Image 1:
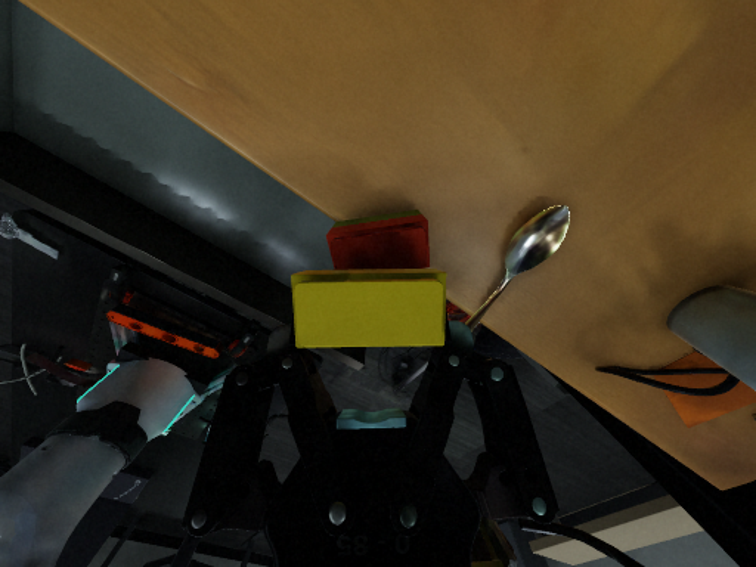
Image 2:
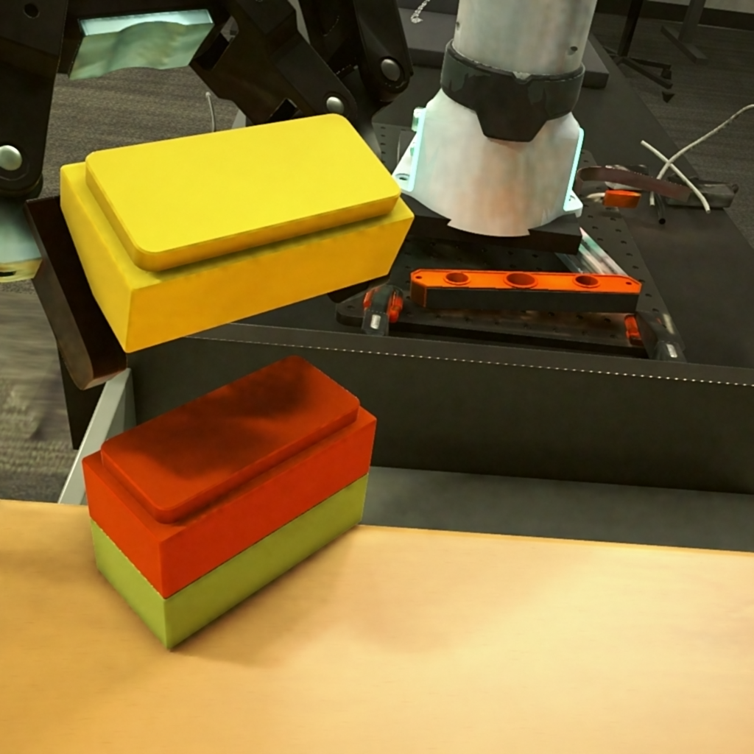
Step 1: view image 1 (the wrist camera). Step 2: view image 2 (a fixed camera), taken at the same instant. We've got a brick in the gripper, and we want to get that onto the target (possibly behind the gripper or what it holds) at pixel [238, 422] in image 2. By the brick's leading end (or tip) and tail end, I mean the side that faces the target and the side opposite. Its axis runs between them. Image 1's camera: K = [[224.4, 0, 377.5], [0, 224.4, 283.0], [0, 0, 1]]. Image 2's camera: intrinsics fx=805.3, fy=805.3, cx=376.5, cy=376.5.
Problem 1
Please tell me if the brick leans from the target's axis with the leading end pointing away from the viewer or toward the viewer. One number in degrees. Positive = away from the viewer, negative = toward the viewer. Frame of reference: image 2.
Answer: +17
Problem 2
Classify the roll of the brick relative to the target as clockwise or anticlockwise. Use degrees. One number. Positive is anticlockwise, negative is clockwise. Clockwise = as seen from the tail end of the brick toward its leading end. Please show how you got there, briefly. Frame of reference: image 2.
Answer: Across its leading end, its midline runs from (91, 293) to (352, 227)
Matched to the target, that would run from (101, 309) to (342, 214)
So it's rolled about 8° clockwise
Answer: -8
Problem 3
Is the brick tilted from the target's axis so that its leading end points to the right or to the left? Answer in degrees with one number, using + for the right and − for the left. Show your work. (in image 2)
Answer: Leading end at (234, 257)
20 mm back along its center line: (251, 189)
If it were straight, that would be at (235, 170)
The difference has a component of 16.1 px to the right
At about 5.06 px/mm, that's 16.1 / 5.06 = 3.2 mm
Its tail end leans asin(3.2 / 20) = 9° that way, so its leading end points to the left
Answer: -9
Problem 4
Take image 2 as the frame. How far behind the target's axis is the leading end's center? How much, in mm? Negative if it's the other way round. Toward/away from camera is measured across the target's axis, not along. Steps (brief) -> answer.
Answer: Image 2: leading end at (234, 257), target at (238, 422)
Image 1: leading end at (370, 300), target at (379, 254)
Let g be the gap along the axis, d the offset away from image 2's camera, and s the offset to the right in image 2
s ≈ -1.2 mm
In image 2 it looks 35.9 mm out along the axis: 0.75 g + 0.66 d = 35.9
In image 1 it looks -4.9 mm across the axis (right is positive): -0.51 d - 0.86 s = -4.9
Solving: g = 37.6 mm, d = 11.6 mm
Answer: +11.6
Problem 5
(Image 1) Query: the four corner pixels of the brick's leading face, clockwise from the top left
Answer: (305, 270), (435, 268), (433, 330), (308, 332)
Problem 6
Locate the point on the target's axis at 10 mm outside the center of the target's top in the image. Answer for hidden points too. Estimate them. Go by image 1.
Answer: (379, 260)
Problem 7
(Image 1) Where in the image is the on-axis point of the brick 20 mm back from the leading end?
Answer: (369, 311)
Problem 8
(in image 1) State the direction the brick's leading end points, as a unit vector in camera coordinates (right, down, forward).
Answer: [0.00, -0.15, 0.99]
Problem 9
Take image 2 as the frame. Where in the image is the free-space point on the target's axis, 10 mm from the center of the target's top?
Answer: (238, 389)
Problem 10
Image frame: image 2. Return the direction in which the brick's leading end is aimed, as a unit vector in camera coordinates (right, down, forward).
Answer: [-0.30, 0.56, 0.77]
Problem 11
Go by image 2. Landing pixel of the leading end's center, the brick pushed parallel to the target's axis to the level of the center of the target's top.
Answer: (233, 390)
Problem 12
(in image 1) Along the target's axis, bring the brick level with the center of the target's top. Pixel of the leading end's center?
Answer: (372, 270)
